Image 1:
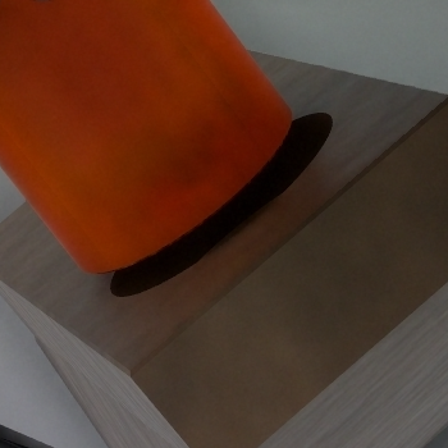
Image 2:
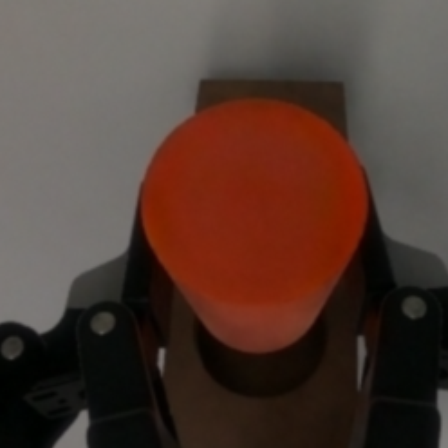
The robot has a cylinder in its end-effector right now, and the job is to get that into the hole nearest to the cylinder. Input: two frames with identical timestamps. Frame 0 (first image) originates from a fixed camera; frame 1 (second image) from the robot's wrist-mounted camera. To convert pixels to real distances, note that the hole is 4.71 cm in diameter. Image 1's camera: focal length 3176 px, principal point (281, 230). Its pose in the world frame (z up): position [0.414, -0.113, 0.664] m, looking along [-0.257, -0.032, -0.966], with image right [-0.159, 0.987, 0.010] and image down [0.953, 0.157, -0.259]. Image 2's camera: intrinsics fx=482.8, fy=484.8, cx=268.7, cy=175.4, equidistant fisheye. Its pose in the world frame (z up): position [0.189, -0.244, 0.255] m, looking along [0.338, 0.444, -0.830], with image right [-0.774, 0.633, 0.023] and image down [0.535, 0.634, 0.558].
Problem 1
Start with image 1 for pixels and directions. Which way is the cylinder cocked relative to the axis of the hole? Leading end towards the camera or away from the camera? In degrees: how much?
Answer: away, 3.8°
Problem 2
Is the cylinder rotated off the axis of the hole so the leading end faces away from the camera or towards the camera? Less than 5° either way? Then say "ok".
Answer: ok
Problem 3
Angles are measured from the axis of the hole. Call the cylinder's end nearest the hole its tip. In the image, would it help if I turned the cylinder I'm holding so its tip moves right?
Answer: Yes
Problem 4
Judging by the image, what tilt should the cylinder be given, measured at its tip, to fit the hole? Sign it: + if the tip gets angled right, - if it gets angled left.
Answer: 1.7°
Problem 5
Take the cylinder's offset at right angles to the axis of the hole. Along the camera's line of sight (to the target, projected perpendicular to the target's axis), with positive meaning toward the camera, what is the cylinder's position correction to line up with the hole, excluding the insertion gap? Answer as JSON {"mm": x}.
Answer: {"mm": 14.2}
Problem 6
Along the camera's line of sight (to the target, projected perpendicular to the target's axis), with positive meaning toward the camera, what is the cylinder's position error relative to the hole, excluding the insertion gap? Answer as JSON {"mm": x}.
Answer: {"mm": -14.2}
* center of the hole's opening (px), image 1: (220, 203)
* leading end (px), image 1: (185, 189)
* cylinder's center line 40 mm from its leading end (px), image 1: (46, 7)
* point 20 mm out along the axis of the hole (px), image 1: (146, 112)
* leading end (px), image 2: (258, 288)
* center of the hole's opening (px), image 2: (260, 330)
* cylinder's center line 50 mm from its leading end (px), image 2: (256, 242)
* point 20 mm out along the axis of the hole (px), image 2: (259, 316)
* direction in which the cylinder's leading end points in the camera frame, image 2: [-0.01, 0.45, 0.89]
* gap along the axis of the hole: 2.6 mm
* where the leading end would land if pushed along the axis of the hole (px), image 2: (258, 291)
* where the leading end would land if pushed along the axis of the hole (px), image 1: (194, 200)
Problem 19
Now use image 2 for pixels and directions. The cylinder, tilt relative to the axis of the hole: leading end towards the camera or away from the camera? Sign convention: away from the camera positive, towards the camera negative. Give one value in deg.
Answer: +4.1
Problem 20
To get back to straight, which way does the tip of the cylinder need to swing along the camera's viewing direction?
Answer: Toward the camera
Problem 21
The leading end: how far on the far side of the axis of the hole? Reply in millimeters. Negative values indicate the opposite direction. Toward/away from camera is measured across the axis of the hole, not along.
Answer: +14.5
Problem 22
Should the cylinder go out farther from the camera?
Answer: No
